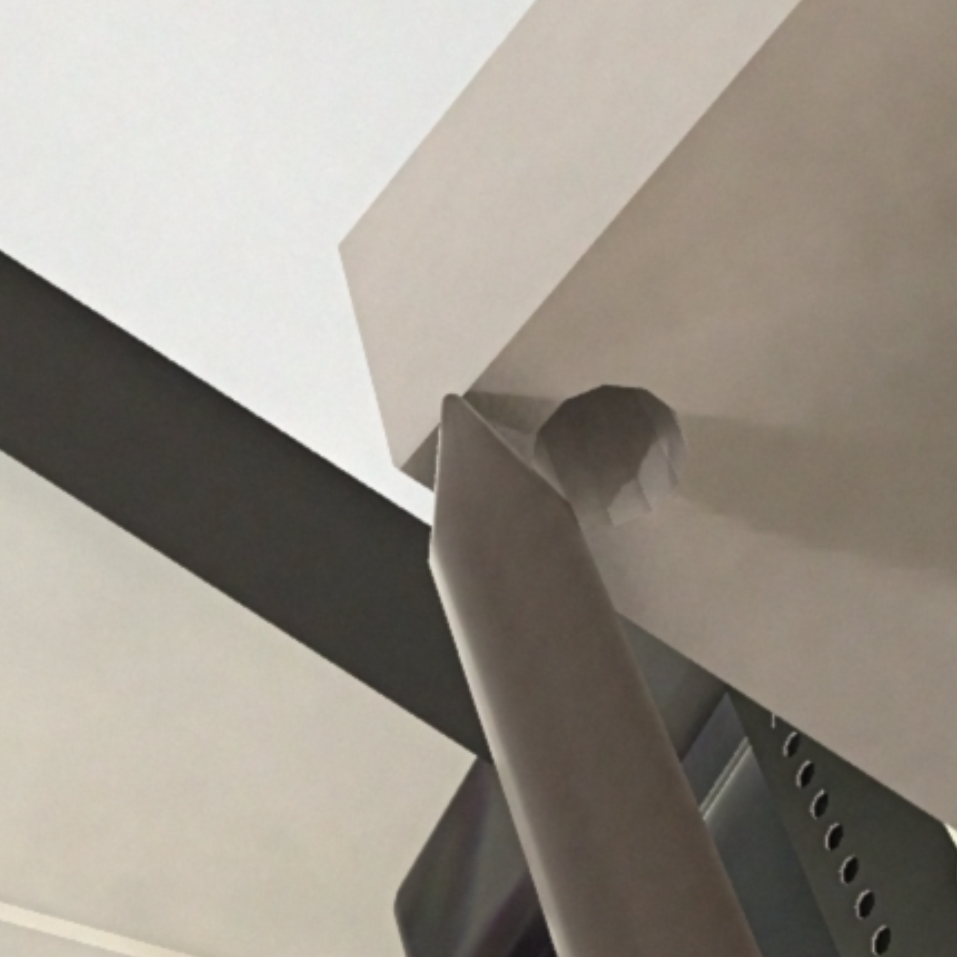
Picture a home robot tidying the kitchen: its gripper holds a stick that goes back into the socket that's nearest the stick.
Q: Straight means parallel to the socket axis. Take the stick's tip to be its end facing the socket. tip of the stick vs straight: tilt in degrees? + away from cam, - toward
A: -7°
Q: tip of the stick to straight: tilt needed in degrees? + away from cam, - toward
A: +7°
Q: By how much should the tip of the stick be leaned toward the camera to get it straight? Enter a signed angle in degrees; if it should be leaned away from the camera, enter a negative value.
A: -7°
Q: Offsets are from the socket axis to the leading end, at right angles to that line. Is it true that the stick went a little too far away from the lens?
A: No
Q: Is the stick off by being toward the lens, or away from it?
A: Toward the lens, 8 mm.
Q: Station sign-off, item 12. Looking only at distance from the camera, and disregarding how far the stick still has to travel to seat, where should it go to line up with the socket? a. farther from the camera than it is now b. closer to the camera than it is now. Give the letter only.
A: a
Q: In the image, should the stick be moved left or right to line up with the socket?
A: Right
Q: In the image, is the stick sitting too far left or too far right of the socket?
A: Left
